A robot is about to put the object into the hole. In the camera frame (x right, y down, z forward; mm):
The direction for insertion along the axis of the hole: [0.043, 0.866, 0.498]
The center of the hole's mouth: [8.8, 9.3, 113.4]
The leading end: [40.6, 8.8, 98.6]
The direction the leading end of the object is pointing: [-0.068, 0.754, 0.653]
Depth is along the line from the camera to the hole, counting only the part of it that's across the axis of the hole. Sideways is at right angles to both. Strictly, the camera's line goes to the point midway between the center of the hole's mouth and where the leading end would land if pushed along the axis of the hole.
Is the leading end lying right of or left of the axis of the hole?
Right
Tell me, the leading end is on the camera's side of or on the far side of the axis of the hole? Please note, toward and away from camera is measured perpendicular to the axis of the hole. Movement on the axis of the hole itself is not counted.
Camera's side
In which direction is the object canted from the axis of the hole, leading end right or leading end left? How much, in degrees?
Left, 8.8 degrees
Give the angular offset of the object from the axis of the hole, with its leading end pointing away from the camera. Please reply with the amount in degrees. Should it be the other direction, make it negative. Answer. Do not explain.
9.2
